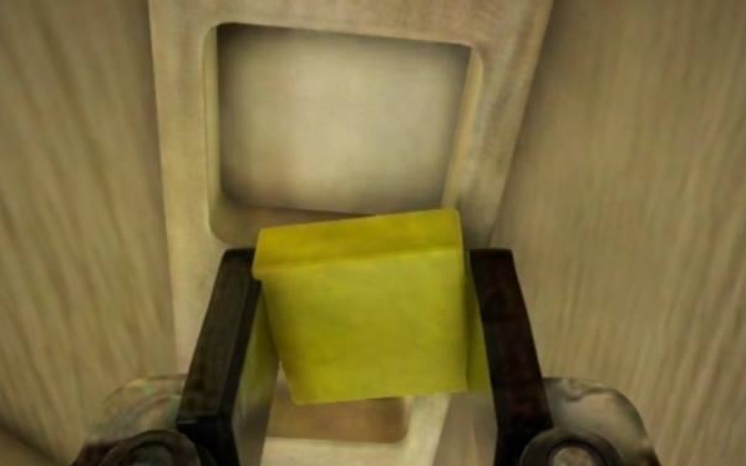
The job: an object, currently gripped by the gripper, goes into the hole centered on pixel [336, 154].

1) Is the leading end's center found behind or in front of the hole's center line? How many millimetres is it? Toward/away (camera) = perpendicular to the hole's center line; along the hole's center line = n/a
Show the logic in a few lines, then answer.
Leading end at (371, 289), hole at (336, 154)
Gap along the axis ≈ 3.5 mm
Pushed straight in, it lands at (370, 276)
Its miss has a component of 120.8 px away from the viewer
Scale that way ≈ 4.98 px/mm
Offset = 120.8 / 4.98 = 24.3 mm
Answer: Behind, 24.3 mm
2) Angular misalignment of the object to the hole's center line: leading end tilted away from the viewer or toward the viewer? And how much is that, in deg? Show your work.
If it were straight, the object would be seen about 42° from end-on
It's seen about 42° from end-on
Its tail end leans 42 - 42 = 0°
Answer: 0 deg
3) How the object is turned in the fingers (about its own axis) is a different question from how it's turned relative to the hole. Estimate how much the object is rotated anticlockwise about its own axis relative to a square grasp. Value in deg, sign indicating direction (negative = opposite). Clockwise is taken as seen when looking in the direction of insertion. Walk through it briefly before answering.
Across its leading end, its midline runs from (280, 298) to (464, 280)
Square in the fingers, that would run from (278, 290) to (464, 288)
So it's rolled about 7° anticlockwise
Answer: 7
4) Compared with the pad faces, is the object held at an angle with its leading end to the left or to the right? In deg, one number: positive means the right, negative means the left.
0
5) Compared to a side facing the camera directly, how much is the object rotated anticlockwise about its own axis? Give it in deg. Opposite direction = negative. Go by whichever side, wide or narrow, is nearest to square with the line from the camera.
9
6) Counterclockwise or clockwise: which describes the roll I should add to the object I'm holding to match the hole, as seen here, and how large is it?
Clockwise, 15°.
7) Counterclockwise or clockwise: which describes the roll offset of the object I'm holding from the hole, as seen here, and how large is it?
Counterclockwise, 15°.
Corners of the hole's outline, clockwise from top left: (202, 19), (491, 47), (443, 262), (208, 244)
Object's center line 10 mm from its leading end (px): (370, 332)
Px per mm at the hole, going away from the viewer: 5.7
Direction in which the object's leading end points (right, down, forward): [0.03, -0.63, 0.78]
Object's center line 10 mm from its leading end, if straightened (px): (372, 331)
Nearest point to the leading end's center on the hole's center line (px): (336, 167)
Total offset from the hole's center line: 24.9 mm
